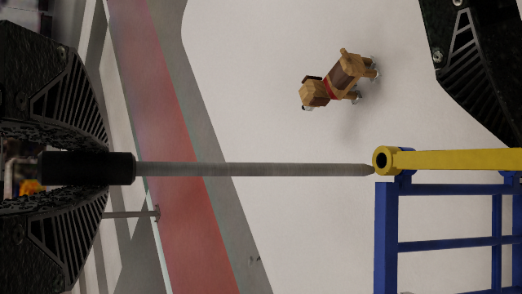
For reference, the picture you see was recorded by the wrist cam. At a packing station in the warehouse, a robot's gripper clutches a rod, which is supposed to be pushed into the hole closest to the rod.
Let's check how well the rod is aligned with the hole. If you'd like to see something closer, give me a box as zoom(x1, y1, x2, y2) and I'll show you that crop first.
zoom(310, 130, 410, 230)
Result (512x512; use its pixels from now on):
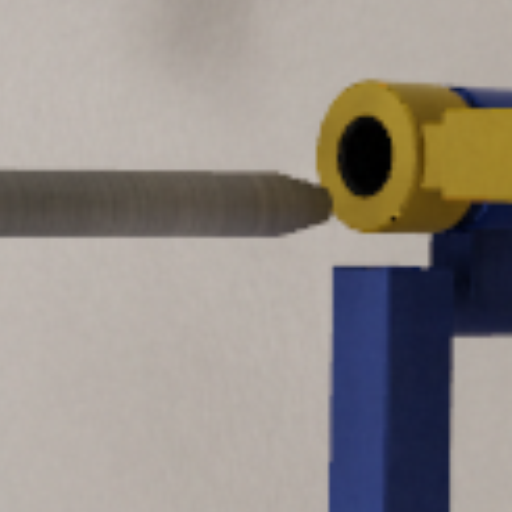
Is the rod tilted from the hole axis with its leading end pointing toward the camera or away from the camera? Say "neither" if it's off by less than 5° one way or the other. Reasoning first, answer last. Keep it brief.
Leading end at (322, 204)
30 mm back along its center line: (31, 203)
If it were straight, that would be at (52, 199)
The difference has a component of 23.1 px away from the camera
At about 6.55 px/mm, that's 23.1 / 6.55 = 3.5 mm
Its back end leans asin(3.5 / 30) = 7° that way, so its leading end points toward the camera
So: toward
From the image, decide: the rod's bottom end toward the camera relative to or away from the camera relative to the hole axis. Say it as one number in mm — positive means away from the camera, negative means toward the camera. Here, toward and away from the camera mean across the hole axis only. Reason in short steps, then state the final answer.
Leading end at (322, 204), hole at (364, 156)
Gap along the axis ≈ 2.7 mm
Pushed straight in, it lands at (345, 205)
Its miss has a component of 18.5 px away from the camera
Scale that way ≈ 7.32 px/mm
Offset = 18.5 / 7.32 = 2.5 mm
So: 2.5
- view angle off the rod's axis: 56°
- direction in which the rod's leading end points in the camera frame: [0.93, 0.02, 0.37]
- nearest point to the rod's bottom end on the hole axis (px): (341, 155)
